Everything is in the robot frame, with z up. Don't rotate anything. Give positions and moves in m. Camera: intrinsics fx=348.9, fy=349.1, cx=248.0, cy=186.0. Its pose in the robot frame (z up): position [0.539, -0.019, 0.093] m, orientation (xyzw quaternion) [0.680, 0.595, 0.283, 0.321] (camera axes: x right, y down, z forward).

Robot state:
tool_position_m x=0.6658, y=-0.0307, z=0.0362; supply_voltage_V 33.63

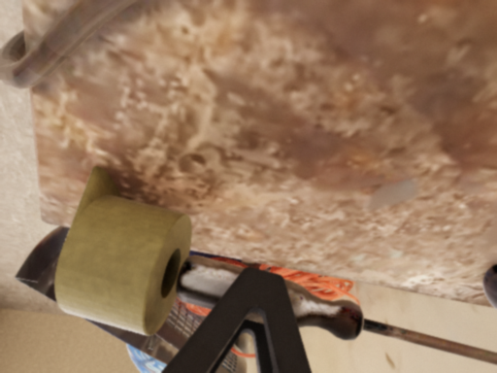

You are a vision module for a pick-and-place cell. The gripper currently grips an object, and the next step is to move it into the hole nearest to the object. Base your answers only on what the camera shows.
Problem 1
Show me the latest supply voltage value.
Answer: 33.63 V
